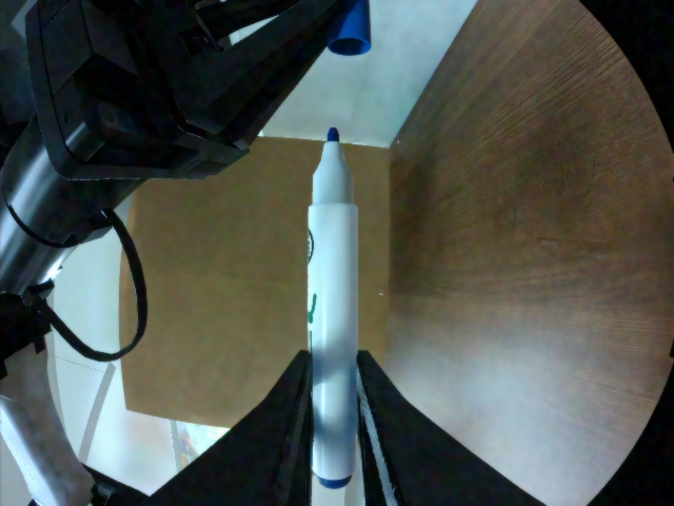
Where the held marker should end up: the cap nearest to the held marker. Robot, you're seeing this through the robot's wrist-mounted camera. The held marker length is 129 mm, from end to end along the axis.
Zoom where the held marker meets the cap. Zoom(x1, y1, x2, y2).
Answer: zoom(230, 10, 460, 240)
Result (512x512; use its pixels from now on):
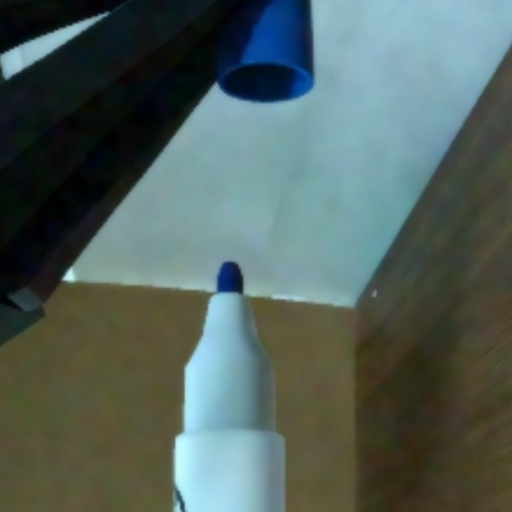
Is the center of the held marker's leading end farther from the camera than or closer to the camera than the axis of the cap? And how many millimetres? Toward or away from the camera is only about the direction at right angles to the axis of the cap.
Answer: 0.3 mm farther
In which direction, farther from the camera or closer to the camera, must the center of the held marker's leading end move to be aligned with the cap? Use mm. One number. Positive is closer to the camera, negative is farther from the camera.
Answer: +0.3
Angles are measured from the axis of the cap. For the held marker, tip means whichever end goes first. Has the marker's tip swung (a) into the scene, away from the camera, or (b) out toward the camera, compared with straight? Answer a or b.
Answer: a
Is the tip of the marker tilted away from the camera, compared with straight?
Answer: Yes
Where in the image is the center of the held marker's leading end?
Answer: (230, 261)
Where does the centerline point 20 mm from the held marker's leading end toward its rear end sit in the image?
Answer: (229, 386)
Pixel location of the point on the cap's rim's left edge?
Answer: (222, 82)
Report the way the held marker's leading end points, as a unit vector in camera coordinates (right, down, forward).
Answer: [0.00, -1.00, 0.02]
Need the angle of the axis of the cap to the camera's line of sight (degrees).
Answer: 62
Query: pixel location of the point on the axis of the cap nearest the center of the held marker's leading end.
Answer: (265, 260)
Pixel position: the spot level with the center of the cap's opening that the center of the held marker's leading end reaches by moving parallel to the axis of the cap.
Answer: (231, 83)
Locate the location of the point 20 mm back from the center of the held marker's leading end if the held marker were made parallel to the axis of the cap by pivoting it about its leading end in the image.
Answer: (229, 391)
